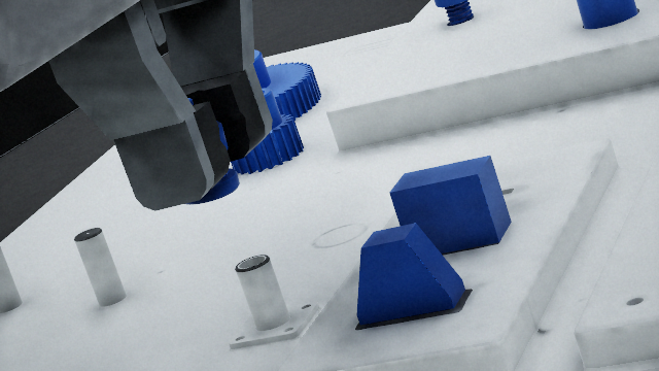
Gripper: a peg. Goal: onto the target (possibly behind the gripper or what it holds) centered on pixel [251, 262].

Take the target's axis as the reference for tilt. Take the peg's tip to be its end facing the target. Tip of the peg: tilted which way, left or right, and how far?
4° to the left

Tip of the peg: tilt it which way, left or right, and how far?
4° to the right

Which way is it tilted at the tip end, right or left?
left

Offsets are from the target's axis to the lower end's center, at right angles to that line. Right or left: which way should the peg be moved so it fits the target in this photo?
right

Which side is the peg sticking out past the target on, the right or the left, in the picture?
left

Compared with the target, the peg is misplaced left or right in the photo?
Left
